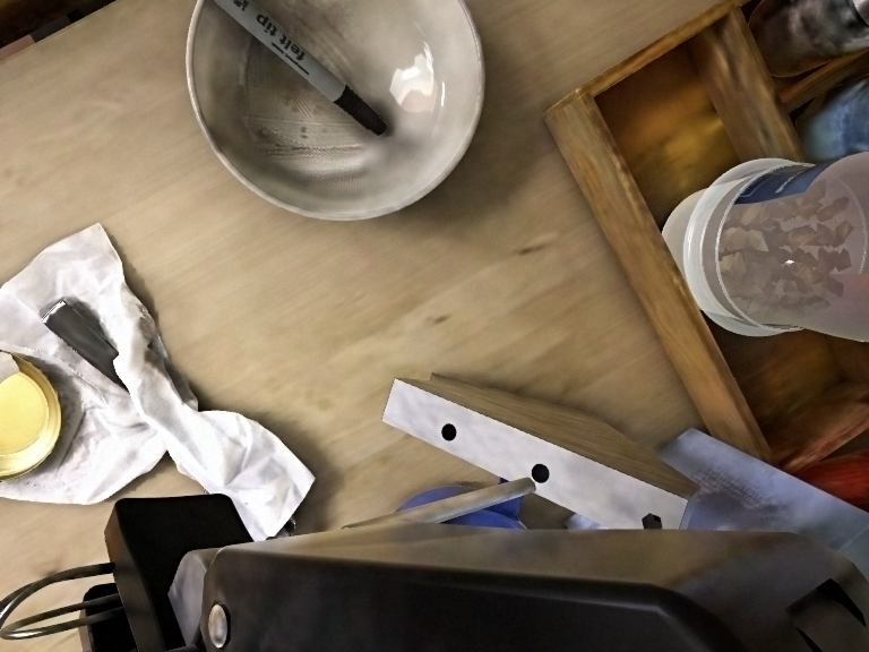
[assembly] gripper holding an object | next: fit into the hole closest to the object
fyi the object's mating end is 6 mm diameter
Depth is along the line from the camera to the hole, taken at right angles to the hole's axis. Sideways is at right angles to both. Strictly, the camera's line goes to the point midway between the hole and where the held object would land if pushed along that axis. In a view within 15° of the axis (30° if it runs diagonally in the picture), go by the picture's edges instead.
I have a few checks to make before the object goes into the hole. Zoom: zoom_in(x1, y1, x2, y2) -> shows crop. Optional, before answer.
zoom_in(460, 420, 600, 560)
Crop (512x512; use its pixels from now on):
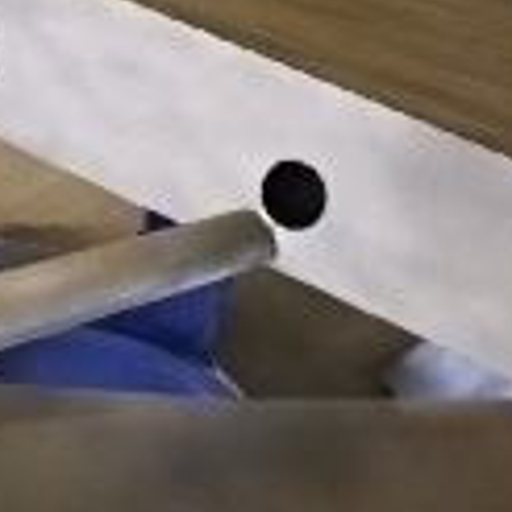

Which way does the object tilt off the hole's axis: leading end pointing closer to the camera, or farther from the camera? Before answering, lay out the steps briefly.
If it were straight, the object would be seen about 22° from end-on
It's seen about 28° from end-on
Its rear end leans 28 - 22 = 6° farther from the camera, so its leading end points closer to the camera
=> Closer

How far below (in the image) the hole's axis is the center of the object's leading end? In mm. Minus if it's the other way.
+3.1

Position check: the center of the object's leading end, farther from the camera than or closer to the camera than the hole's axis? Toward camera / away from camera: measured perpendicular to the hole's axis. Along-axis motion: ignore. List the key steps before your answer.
Leading end at (269, 231), hole at (293, 195)
Gap along the axis ≈ 29.3 mm
Pushed straight in, it lands at (359, 205)
Its miss has a component of 59.3 px closer to the camera
Scale that way ≈ 8.11 px/mm
Offset = 59.3 / 8.11 = 7.3 mm
=> Closer
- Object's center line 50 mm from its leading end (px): (3, 309)
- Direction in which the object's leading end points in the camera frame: [0.59, 0.09, 0.80]
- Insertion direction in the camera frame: [0.50, 0.13, 0.85]
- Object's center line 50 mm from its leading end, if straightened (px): (56, 294)
